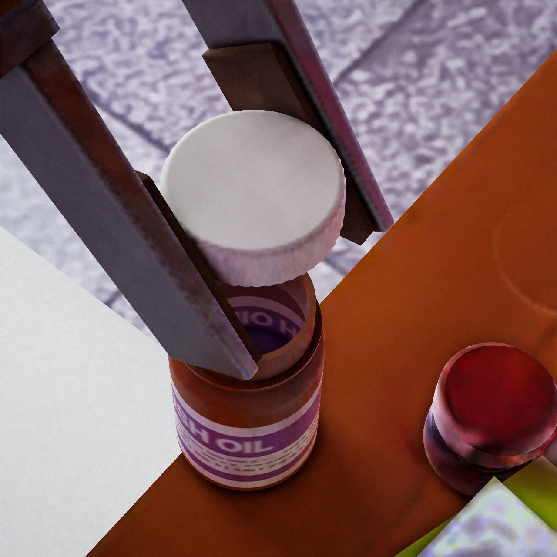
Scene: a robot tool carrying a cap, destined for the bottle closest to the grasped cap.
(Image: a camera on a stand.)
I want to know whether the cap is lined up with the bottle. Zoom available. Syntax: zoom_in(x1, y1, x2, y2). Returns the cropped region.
zoom_in(110, 70, 440, 400)
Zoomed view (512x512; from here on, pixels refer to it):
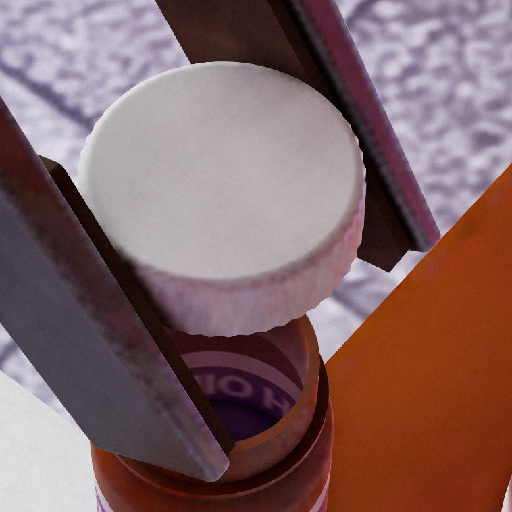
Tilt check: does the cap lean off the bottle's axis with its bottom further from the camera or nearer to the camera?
Nearer
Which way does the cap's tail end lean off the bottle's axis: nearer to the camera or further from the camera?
Further
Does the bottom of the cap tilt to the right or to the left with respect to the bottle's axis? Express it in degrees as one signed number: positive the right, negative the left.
1
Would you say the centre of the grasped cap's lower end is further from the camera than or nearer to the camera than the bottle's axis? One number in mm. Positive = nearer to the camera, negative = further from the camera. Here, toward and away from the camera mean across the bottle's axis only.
-3.4
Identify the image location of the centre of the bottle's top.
(211, 357)
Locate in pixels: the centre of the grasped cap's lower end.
(222, 218)
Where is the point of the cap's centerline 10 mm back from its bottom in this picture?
(221, 172)
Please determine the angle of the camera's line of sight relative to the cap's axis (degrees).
36
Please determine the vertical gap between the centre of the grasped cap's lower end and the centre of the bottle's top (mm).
30.5
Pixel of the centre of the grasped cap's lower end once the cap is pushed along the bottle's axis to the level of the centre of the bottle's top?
(222, 337)
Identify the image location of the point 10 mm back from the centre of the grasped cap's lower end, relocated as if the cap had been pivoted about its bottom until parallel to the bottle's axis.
(222, 174)
